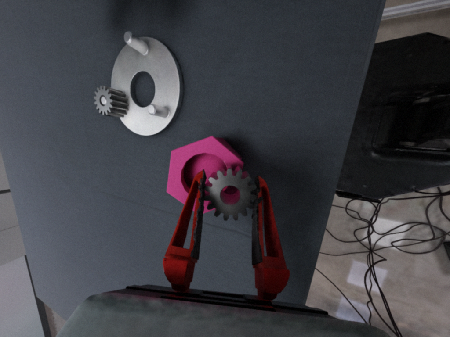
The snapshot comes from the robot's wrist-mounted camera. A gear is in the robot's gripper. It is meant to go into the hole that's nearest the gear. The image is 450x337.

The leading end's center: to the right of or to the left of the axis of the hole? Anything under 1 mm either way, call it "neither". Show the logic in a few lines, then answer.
Leading end at [230, 186], hole at [205, 177]
Gap along the axis ≈ 8.2 mm
Pushed straight in, it lands at [228, 184]
Its miss has a component of 20.4 px to the right
Scale that way ≈ 1.02 px/mm
Offset = 20.4 / 1.02 = 20.0 mm
So: Right

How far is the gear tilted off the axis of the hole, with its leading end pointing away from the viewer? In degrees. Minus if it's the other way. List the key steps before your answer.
If it were straight, the gear would be seen about 19° from end-on
It's seen about 15° from end-on
Its tail end leans 19 - 15 = 4° toward the viewer, so its leading end points away from the viewer
So: 4

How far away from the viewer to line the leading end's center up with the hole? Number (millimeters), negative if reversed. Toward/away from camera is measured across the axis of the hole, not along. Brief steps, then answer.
Leading end at [230, 186], hole at [205, 177]
Gap along the axis ≈ 8.2 mm
Pushed straight in, it lands at [228, 184]
Its miss has a component of 13.0 px away from the viewer
Scale that way ≈ 0.98 px/mm
Offset = 13.0 / 0.98 = 13.3 mm
So: -13.3
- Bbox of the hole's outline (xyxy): [181, 153, 229, 200]
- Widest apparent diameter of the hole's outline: 49 px
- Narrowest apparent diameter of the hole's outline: 47 px
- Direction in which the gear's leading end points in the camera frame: [0.03, -0.14, 0.99]
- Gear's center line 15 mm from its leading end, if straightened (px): [232, 191]
